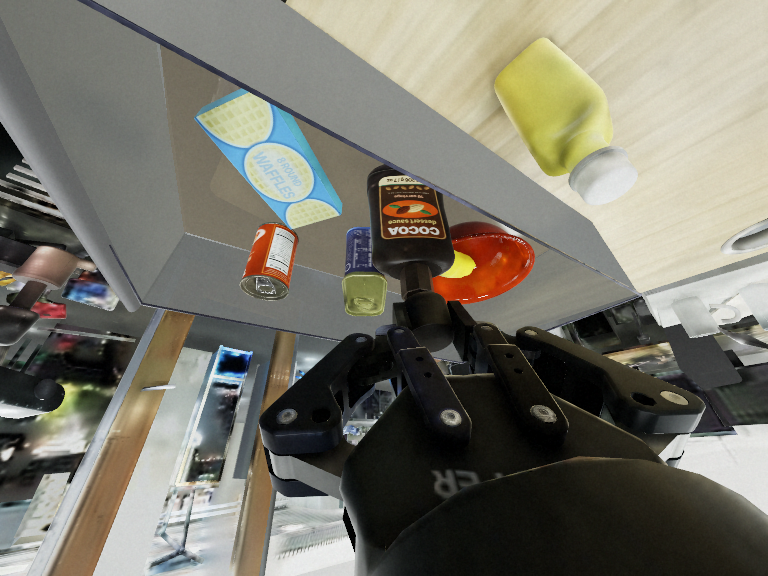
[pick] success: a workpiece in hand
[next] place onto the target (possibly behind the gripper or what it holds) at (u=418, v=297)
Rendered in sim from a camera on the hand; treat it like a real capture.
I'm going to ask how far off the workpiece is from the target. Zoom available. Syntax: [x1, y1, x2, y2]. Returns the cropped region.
[350, 230, 480, 360]
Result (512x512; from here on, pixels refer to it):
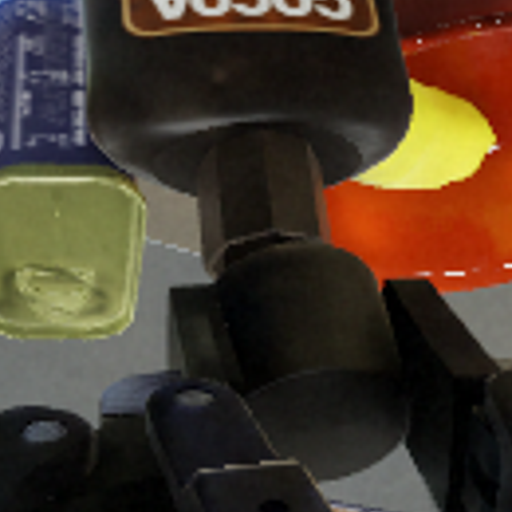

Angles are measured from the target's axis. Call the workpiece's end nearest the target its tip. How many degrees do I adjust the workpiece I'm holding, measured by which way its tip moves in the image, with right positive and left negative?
3.1°

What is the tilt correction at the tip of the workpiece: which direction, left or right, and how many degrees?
Right, 3.1°

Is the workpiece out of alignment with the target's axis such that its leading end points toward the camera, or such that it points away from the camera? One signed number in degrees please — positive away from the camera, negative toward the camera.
14.1

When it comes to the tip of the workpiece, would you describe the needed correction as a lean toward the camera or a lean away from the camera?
Toward

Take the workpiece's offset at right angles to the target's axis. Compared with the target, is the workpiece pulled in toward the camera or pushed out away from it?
Pulled in

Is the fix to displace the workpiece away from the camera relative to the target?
Yes

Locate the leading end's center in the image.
(289, 305)

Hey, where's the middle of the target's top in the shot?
(269, 265)

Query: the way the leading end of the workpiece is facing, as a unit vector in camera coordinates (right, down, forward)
[-0.04, -0.68, 0.73]

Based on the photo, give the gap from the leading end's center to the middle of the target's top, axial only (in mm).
17.9 mm

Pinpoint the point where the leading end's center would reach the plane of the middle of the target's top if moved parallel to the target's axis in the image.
(278, 217)
